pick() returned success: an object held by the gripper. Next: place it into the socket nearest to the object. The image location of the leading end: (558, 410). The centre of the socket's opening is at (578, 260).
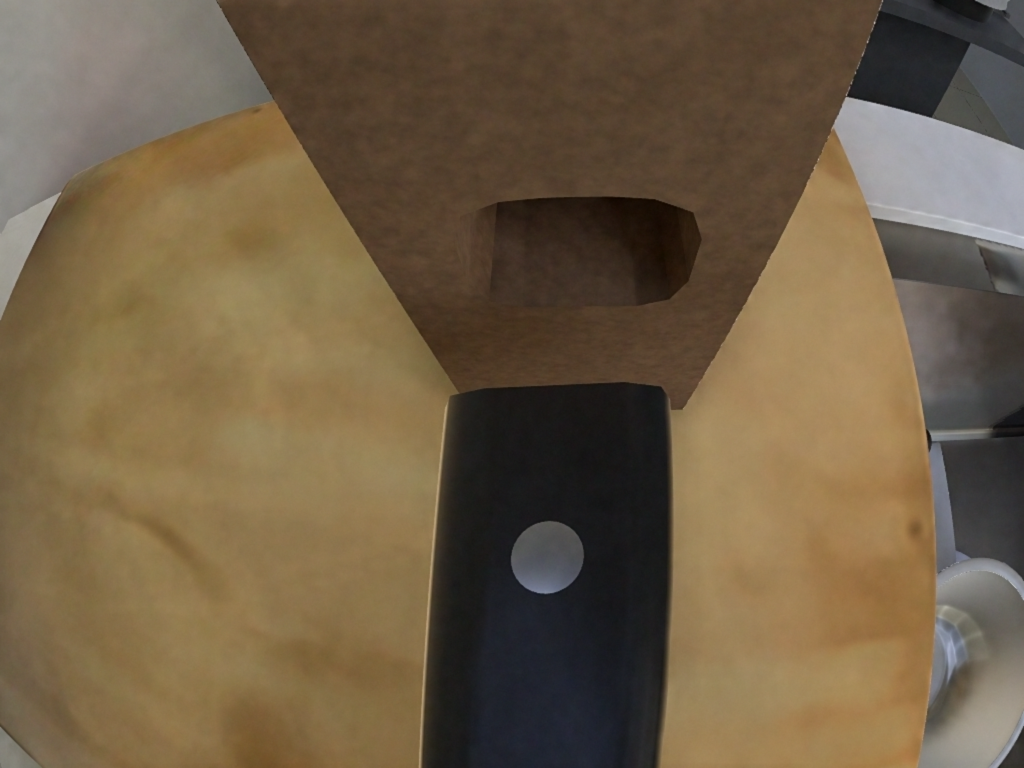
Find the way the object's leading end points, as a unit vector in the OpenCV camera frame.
[0.05, -0.93, 0.36]

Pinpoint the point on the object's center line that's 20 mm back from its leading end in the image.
(553, 577)

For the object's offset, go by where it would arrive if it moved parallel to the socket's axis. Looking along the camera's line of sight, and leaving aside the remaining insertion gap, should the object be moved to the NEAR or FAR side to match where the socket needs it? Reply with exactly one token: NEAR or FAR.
NEAR

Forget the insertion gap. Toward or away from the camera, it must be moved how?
Toward the camera

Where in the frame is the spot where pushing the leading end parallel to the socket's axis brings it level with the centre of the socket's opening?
(559, 300)

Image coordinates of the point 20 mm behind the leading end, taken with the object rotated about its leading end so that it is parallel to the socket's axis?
(553, 577)
